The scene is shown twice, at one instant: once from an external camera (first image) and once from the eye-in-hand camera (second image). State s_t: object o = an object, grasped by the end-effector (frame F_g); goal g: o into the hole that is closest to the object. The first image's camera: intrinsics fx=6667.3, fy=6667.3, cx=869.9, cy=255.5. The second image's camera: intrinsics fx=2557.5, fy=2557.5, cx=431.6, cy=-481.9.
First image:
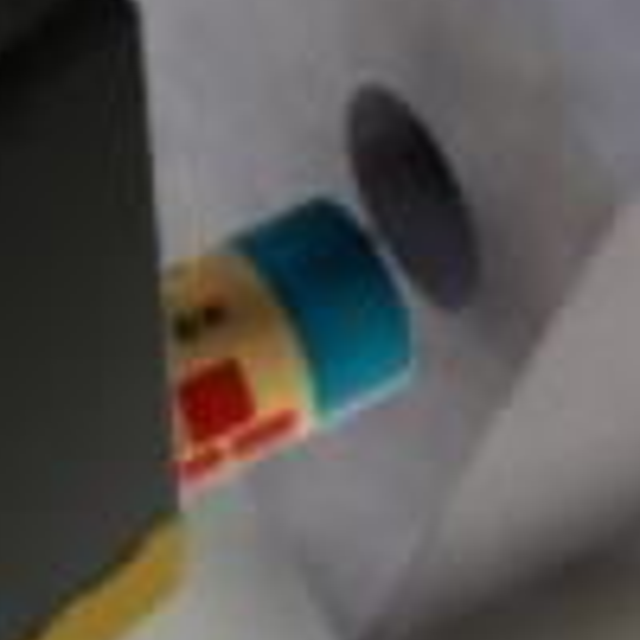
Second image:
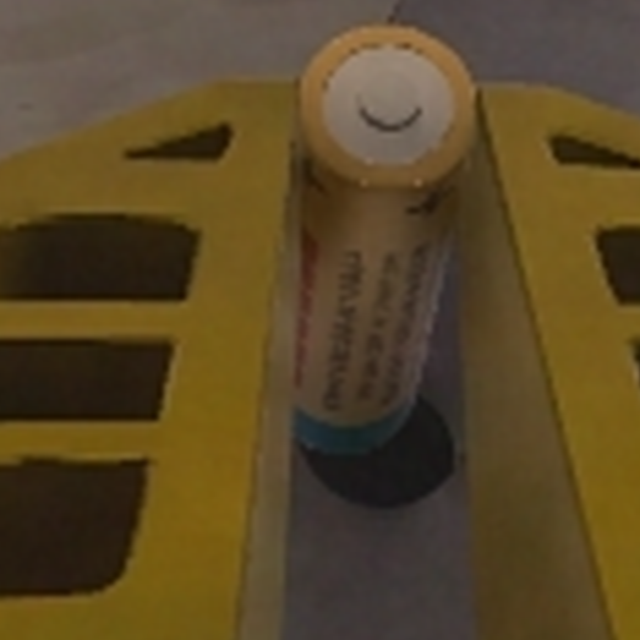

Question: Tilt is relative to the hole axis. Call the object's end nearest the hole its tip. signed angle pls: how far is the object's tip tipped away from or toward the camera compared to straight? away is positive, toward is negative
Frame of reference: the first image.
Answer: -3°
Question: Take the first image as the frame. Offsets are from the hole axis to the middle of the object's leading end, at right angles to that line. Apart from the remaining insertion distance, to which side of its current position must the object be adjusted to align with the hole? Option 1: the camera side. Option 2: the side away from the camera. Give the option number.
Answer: 2
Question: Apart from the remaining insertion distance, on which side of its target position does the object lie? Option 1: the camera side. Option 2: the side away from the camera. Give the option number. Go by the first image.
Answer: 1
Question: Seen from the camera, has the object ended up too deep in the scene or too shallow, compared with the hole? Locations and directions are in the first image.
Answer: Too shallow
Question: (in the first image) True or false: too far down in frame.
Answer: True
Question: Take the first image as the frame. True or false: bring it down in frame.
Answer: False
